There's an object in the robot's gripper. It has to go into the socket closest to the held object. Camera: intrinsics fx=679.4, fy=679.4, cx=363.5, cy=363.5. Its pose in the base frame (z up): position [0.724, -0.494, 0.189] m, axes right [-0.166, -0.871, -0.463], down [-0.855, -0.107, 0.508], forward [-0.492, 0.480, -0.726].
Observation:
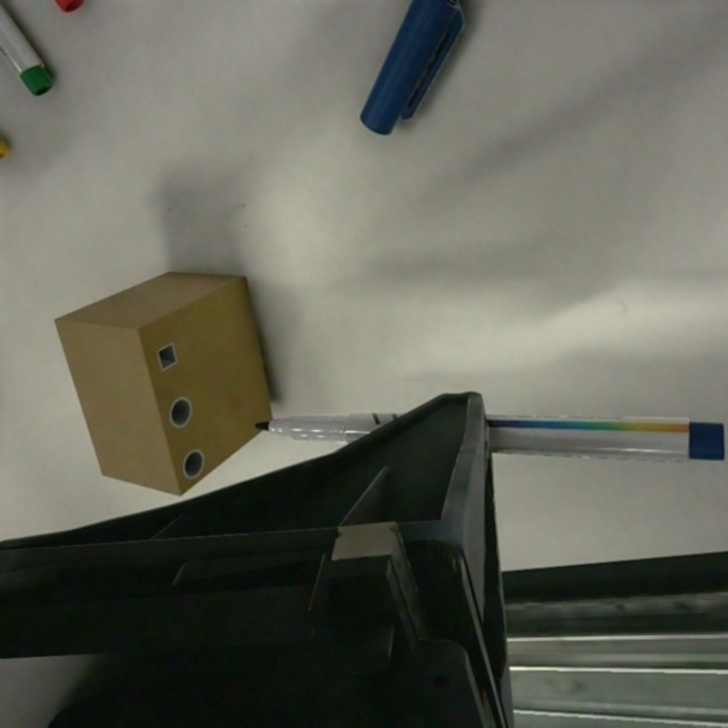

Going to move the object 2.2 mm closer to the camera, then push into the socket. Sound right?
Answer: Not yet. That move goes the wrong way. Swing the object's tail end 7.1° down in the image, pivoting on its leading end. Shift the object 2.2 mm farther from the camera. Then guide it straight in.
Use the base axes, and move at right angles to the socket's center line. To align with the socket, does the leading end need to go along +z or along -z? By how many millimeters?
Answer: -z, 1.5 mm
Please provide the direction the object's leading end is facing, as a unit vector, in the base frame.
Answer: [-0.10, 0.99, 0.08]
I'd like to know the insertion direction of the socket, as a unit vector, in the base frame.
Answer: [0.00, 1.00, 0.00]
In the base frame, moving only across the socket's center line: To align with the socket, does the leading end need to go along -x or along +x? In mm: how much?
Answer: -x, 1.6 mm
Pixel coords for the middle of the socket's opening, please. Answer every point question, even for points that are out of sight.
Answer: (180,412)
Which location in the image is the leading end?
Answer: (255,425)
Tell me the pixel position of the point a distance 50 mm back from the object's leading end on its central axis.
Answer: (392,430)
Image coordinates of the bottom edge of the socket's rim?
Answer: (178,425)
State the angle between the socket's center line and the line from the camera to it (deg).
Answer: 47.1°
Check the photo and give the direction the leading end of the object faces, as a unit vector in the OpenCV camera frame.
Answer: [-0.88, 0.02, 0.47]
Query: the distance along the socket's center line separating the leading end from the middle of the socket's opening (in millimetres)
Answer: 34.8 mm
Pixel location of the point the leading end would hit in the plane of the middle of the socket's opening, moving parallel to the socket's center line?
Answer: (176,410)
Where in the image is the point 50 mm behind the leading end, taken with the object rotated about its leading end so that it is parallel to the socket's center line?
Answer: (390,451)
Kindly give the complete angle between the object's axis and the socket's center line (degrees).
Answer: 7.1°
